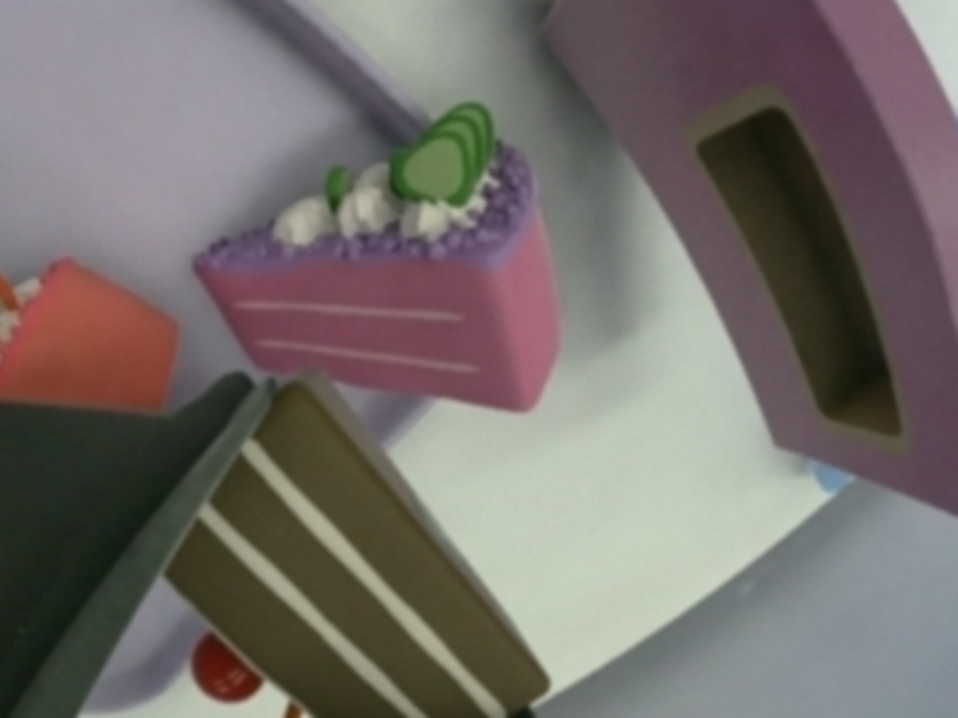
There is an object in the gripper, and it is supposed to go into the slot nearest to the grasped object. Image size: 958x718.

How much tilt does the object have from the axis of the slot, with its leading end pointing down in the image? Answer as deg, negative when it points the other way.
-1
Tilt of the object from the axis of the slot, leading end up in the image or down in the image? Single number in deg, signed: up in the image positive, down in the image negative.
1
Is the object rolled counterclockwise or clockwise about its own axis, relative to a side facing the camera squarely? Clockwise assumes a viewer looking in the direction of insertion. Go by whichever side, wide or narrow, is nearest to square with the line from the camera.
Clockwise
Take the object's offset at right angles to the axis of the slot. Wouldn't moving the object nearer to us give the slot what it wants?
No
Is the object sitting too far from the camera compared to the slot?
No
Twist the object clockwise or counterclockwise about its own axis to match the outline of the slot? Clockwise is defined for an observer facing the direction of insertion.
Counterclockwise
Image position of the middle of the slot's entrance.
[812, 284]
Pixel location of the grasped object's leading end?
[440, 528]
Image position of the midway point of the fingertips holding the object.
[333, 582]
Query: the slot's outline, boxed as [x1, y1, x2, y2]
[691, 101, 910, 442]
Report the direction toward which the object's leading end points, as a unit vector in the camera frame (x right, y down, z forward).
[0.81, -0.59, -0.07]
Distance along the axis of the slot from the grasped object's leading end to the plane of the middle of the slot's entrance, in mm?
84.7 mm
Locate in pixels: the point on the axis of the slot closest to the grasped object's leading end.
[452, 544]
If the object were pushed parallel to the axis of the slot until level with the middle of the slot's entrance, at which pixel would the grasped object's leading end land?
[806, 267]
